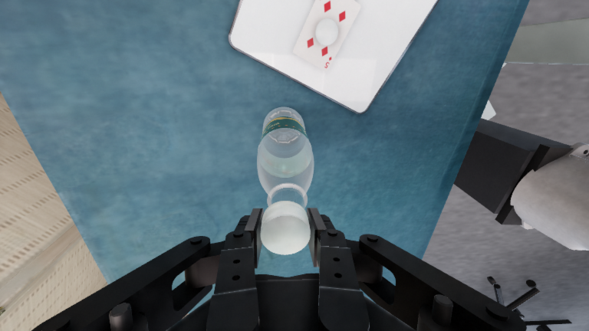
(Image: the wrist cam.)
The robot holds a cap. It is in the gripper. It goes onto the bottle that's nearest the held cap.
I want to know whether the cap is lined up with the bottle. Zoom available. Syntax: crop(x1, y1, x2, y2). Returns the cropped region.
crop(240, 170, 340, 270)
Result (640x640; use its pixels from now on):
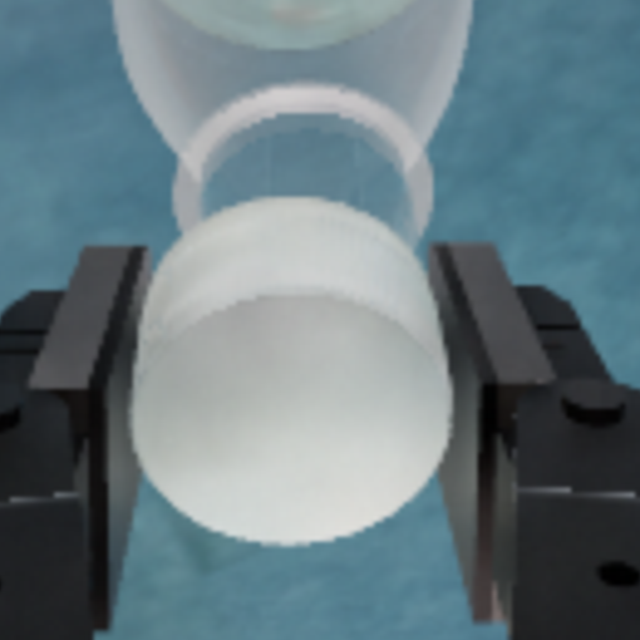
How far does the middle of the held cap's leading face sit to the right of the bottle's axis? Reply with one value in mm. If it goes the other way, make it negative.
-2.1
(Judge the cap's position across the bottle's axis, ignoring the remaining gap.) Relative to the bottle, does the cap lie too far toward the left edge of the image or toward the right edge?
It lies too far toward the left edge.
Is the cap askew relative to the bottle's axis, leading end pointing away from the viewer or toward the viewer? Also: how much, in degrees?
away, 3°
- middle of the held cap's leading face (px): (289, 317)
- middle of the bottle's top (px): (308, 291)
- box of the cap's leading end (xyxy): [144, 195, 431, 429]
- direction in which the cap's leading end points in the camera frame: [-0.06, -0.40, 0.91]
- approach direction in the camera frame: [-0.05, -0.45, 0.89]
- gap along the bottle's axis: 4.5 mm
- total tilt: 3°
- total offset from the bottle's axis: 2.2 mm
